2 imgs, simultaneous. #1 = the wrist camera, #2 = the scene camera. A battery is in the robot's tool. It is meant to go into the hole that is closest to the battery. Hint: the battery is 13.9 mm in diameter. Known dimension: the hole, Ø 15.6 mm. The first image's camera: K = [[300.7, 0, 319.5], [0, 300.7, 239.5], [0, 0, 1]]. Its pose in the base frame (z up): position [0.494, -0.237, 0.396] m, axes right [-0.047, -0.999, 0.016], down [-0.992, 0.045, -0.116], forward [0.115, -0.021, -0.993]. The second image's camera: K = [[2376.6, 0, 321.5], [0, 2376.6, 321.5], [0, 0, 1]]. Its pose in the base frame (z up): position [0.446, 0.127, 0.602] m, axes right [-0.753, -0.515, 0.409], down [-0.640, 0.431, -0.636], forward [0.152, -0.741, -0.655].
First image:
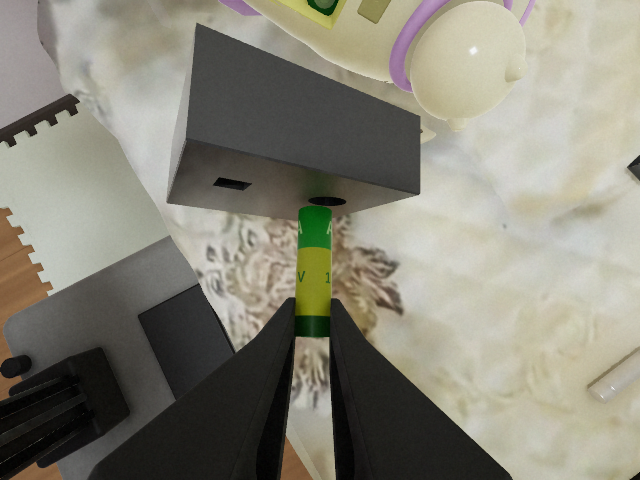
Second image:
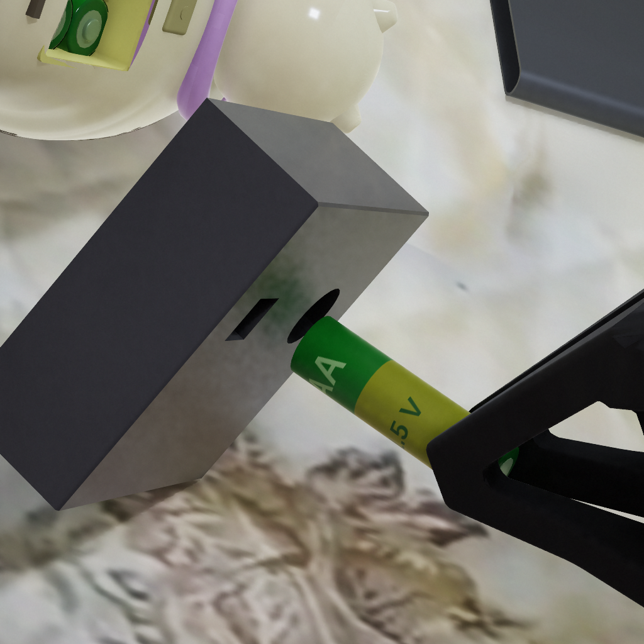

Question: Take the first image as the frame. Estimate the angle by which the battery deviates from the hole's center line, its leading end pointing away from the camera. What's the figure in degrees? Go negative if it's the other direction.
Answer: 11
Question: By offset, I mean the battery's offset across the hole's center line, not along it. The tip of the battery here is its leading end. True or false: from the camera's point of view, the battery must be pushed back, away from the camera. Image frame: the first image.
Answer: False
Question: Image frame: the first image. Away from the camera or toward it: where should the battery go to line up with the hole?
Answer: Toward it
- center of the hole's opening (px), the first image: (327, 201)
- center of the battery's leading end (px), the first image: (315, 209)
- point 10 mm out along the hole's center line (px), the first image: (326, 225)
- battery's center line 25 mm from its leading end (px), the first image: (314, 268)
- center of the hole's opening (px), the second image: (313, 316)
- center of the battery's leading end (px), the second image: (306, 340)
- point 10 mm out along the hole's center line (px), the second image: (347, 348)
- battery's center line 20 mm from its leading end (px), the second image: (381, 392)
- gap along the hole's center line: 0.003 m
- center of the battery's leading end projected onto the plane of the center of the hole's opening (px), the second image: (296, 330)
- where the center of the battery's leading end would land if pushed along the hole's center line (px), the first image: (315, 202)
